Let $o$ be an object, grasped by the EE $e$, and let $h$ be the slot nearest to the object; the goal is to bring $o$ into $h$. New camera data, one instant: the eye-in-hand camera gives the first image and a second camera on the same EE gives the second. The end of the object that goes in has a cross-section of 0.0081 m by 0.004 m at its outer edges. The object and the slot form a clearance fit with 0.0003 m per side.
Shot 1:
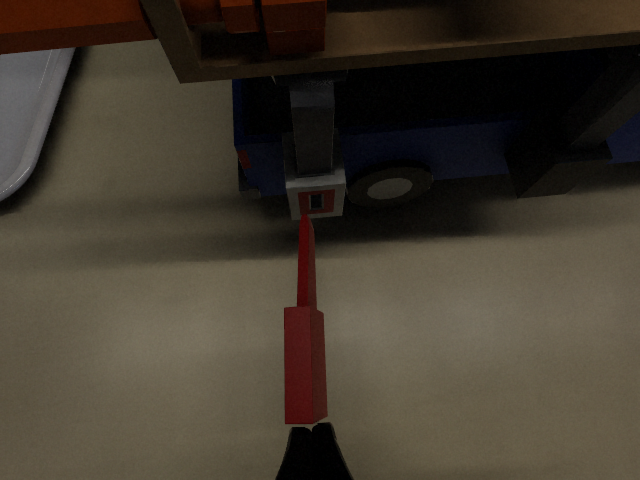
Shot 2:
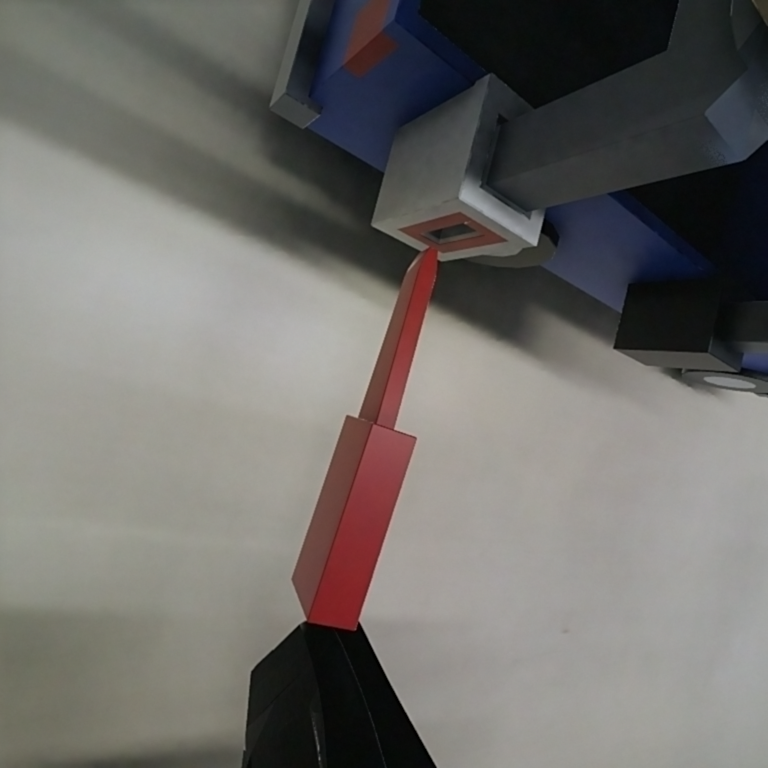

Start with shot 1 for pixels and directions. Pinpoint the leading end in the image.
(306,216)
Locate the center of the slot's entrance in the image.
(316,202)
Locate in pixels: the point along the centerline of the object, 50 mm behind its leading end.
(309,349)
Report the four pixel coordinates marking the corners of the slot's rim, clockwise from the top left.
(310,195), (323,194), (322,208), (310,209)
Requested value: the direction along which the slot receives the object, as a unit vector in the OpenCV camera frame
[-0.10, -0.94, 0.32]
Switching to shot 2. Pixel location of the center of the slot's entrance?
(450,234)
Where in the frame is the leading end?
(428,251)
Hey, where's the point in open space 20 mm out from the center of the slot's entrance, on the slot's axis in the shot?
(426,324)
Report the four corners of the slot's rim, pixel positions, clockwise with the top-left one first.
(422,233), (464,224), (481,235), (439,242)
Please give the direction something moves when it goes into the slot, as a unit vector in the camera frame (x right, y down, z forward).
[0.27, -0.96, 0.05]
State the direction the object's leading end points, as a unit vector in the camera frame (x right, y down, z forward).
[0.31, -0.95, 0.08]
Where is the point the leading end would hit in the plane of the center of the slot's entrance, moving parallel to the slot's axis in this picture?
(435,225)
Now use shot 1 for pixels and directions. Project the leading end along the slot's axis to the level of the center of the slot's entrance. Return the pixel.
(305,203)
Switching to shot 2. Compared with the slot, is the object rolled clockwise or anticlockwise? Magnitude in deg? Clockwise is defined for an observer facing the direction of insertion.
anticlockwise, 16°
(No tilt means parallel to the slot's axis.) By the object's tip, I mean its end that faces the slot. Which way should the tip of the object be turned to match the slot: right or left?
Left
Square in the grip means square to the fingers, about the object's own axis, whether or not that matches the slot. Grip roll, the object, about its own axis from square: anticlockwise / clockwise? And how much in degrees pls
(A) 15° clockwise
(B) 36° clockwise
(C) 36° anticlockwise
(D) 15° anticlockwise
D
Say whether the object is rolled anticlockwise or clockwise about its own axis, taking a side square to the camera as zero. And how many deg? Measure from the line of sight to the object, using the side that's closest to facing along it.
clockwise, 18°
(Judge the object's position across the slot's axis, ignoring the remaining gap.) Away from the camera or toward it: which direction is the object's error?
Toward the camera.
